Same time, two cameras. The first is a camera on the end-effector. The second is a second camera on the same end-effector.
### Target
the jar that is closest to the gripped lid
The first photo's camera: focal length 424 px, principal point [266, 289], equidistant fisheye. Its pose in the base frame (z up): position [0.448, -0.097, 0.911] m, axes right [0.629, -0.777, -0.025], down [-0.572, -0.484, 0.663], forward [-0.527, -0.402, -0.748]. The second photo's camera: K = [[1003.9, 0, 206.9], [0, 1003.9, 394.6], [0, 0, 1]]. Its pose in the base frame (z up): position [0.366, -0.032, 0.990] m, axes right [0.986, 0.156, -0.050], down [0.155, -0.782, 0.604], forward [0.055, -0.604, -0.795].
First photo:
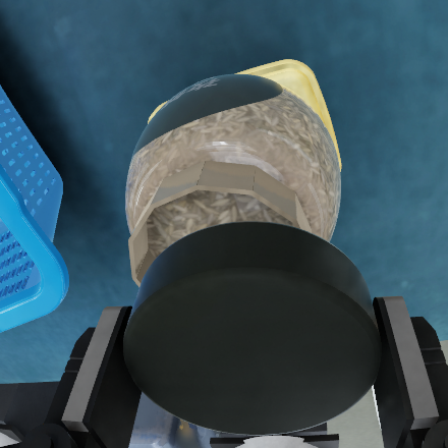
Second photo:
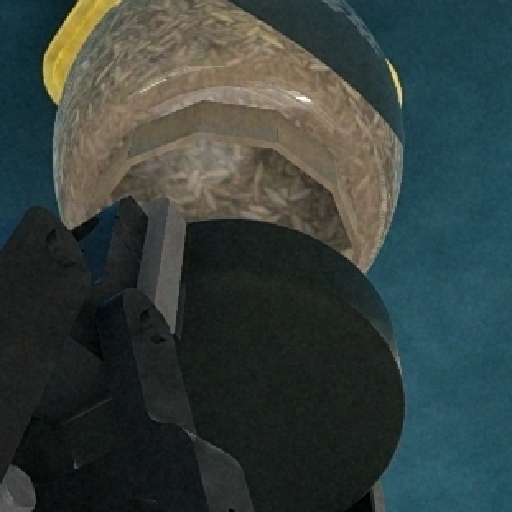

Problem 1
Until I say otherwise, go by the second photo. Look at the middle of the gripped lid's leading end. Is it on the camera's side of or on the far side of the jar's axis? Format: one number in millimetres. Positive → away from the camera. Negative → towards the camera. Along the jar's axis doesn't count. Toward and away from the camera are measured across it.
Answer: +11.0

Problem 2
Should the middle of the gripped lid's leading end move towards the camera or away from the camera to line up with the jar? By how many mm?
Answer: 11.0 mm towards

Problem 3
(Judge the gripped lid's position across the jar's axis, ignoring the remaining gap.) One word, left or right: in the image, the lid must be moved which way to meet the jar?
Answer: left

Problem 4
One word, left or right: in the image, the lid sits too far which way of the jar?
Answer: right
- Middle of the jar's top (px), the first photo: [219, 269]
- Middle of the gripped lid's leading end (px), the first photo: [254, 317]
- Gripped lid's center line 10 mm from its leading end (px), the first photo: [252, 345]
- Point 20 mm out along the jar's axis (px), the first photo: [211, 316]
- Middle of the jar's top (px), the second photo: [220, 265]
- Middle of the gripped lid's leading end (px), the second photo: [231, 359]
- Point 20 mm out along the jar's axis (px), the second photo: [215, 319]
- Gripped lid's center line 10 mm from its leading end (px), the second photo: [230, 390]
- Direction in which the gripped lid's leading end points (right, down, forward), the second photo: [0.05, -0.62, 0.79]
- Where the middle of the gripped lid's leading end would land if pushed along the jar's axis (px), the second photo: [234, 312]
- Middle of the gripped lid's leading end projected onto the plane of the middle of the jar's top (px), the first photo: [256, 277]
